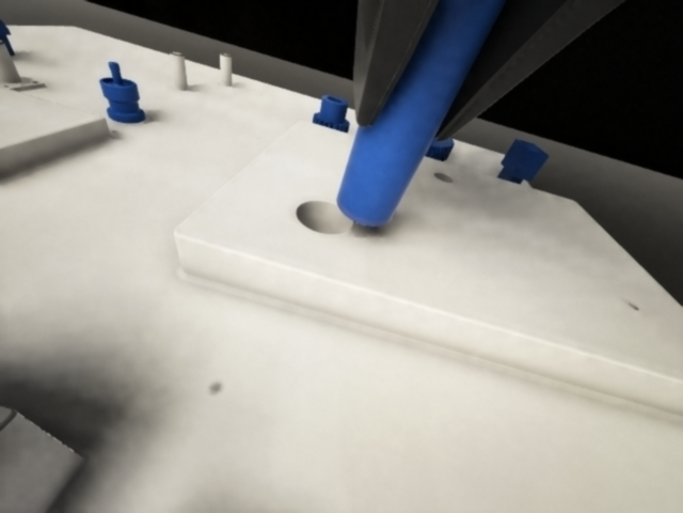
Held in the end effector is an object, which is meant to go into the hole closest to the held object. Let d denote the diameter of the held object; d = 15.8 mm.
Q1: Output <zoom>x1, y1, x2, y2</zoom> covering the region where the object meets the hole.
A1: <zoom>180, 0, 590, 410</zoom>
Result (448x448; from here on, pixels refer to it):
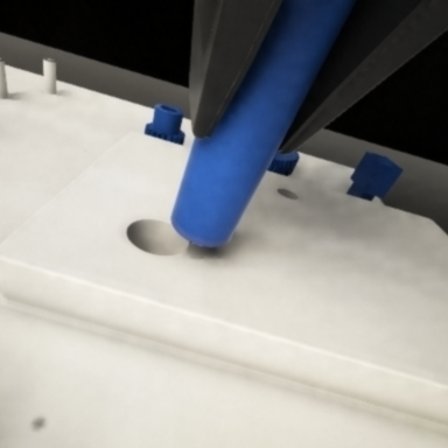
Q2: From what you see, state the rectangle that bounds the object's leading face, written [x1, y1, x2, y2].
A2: [170, 205, 231, 248]
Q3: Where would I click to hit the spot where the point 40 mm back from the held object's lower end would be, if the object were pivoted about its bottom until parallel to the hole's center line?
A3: (268, 17)
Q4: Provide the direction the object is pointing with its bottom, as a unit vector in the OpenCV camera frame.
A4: [-0.25, 0.63, 0.74]
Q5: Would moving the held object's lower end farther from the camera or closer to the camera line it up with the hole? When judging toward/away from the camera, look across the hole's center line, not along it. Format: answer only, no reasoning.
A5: Farther
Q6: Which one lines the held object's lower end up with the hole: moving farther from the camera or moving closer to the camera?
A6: Farther
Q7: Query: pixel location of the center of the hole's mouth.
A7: (158, 235)
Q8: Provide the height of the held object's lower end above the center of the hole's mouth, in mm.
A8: 7.9 mm
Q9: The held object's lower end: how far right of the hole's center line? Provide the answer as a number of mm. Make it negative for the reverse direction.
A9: +10.0
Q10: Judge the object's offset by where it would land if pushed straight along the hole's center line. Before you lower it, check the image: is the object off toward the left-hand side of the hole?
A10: No
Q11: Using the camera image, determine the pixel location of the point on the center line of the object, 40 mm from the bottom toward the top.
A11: (284, 23)
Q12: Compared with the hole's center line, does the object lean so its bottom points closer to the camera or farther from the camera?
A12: Farther
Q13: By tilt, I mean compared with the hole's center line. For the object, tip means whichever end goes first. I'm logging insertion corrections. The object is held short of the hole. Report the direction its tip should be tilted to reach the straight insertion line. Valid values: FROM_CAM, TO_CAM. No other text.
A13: TO_CAM
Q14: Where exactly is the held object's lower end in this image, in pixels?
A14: (201, 225)
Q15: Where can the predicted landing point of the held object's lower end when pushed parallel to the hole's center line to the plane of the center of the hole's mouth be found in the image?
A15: (193, 251)
